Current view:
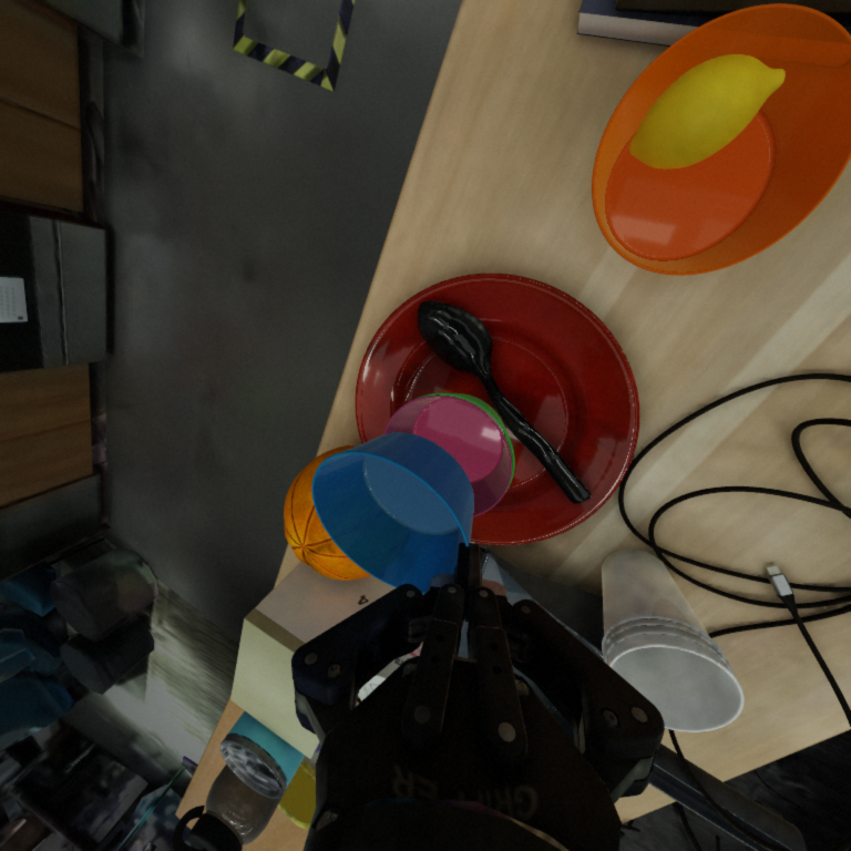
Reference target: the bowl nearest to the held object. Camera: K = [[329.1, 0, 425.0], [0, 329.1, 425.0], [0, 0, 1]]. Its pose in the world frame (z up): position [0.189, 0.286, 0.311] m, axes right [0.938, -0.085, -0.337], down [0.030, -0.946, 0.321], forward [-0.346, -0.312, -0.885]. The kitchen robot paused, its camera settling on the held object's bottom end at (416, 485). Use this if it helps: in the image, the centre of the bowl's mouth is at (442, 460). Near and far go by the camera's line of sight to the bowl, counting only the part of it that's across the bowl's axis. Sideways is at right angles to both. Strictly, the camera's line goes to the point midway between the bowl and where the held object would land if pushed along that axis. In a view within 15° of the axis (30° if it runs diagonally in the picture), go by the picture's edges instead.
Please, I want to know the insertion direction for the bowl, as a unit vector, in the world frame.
[0.00, 0.00, -1.00]

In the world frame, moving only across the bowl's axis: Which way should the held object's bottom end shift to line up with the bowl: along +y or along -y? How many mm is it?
2.2 mm +y

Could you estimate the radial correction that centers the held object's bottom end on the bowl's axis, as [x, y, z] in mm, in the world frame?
[8.9, 2.2, 0.0]

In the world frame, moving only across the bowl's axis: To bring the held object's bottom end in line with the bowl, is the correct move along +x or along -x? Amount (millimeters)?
8.9 mm +x

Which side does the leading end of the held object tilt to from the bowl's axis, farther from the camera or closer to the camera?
Closer

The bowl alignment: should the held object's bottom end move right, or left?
Right

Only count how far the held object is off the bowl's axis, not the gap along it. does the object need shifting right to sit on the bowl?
yes

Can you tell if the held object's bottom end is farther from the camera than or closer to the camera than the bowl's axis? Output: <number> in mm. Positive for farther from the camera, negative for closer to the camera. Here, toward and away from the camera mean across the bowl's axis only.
+7.0

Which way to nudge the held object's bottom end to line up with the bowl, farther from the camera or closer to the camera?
Closer

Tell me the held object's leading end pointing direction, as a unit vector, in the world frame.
[0.11, 0.15, -0.98]
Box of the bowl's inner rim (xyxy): [383, 397, 509, 517]
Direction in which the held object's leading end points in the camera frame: [0.43, -0.46, 0.78]
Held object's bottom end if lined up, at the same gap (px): (426, 483)
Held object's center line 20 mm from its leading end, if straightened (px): (405, 498)
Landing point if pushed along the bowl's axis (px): (433, 462)
